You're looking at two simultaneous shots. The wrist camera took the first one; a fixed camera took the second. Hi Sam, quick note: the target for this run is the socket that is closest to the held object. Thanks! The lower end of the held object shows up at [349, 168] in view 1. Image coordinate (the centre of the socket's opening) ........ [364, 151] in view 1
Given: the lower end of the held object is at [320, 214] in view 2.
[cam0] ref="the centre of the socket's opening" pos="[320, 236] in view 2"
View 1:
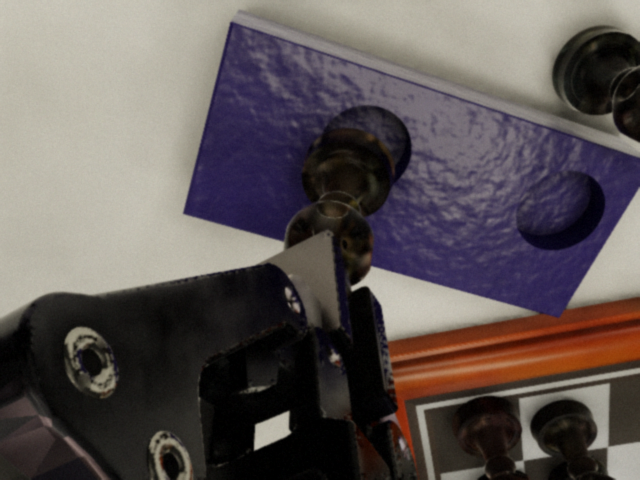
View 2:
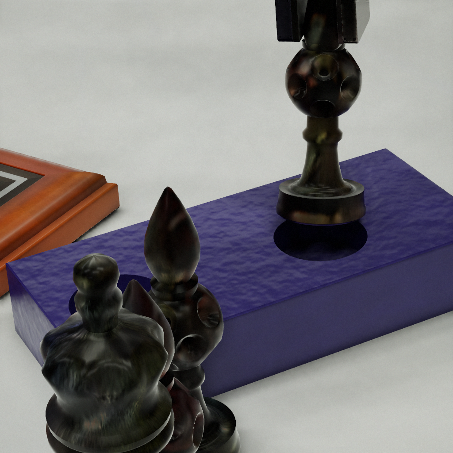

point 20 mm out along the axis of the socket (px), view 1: [370, 173]
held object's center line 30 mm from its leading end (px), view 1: [334, 217]
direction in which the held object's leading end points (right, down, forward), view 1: [0.18, -0.57, 0.80]
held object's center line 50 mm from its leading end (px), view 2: [324, 66]
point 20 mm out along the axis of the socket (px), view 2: [319, 183]
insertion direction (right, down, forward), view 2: [0.05, 0.86, 0.51]
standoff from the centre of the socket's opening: 4 mm
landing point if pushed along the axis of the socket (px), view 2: [321, 225]
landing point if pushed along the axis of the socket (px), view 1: [348, 163]
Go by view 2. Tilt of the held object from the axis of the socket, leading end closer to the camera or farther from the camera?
closer
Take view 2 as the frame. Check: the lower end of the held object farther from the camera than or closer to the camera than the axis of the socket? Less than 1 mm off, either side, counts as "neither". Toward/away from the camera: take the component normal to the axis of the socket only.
farther
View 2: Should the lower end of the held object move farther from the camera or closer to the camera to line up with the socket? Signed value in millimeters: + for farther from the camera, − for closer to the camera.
-7
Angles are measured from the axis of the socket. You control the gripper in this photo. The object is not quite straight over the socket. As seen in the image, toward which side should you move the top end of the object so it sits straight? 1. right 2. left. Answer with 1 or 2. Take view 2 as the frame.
2
